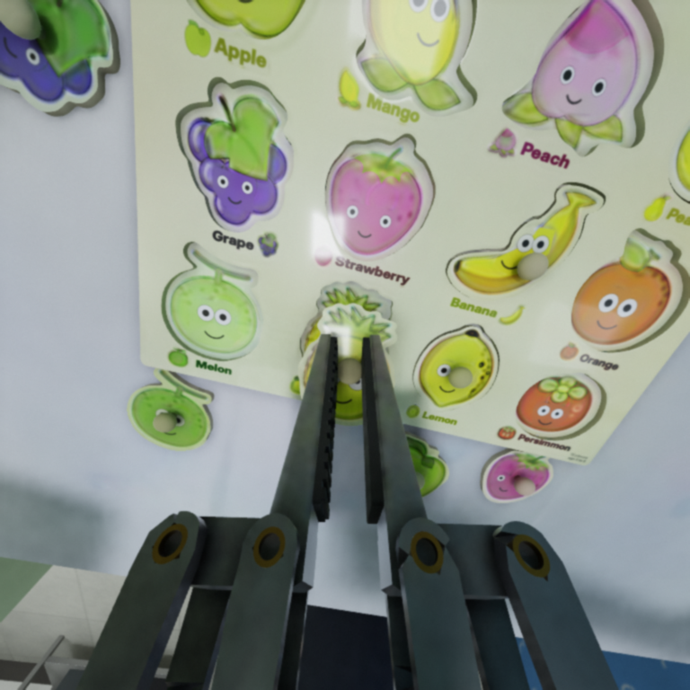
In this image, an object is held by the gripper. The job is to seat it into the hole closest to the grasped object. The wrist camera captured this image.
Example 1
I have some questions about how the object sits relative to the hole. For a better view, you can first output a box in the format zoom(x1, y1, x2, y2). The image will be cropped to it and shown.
zoom(240, 210, 490, 460)
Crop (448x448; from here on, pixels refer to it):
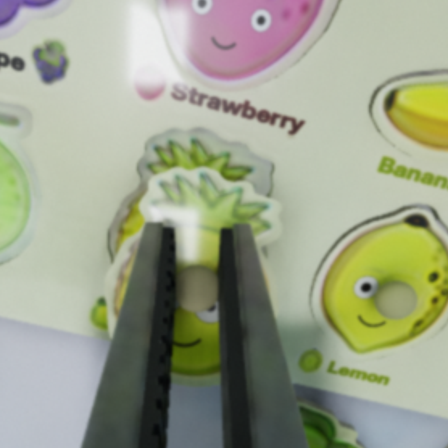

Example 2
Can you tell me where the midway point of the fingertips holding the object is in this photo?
(197, 261)

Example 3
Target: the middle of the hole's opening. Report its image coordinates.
(192, 232)

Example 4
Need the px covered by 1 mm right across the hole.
3.1

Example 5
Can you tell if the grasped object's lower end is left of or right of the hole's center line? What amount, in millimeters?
right, 0.2 mm

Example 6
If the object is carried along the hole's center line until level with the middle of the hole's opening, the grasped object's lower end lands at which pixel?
(194, 259)

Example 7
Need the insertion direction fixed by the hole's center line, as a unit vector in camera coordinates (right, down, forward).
[0.00, -0.32, 0.95]

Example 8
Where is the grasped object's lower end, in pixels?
(195, 276)

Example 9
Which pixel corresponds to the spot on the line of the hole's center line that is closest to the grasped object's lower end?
(193, 247)

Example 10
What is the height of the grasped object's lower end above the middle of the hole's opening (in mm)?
14.3 mm

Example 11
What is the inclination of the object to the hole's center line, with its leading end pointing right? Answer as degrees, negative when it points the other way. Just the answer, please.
0

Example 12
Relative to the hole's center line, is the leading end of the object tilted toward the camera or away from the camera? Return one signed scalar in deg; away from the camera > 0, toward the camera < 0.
13

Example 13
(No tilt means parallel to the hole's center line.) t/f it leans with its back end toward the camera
true

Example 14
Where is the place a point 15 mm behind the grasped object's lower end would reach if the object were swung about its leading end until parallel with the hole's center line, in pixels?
(196, 300)

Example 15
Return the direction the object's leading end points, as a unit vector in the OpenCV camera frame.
[0.01, -0.09, 1.00]

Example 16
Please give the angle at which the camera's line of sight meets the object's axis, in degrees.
10°

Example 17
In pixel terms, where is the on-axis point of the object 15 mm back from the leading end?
(195, 287)

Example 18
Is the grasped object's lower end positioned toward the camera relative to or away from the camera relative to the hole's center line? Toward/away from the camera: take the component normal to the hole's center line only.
away

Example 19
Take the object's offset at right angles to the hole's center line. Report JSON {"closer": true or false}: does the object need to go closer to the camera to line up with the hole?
{"closer": true}

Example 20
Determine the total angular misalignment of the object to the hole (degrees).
13°
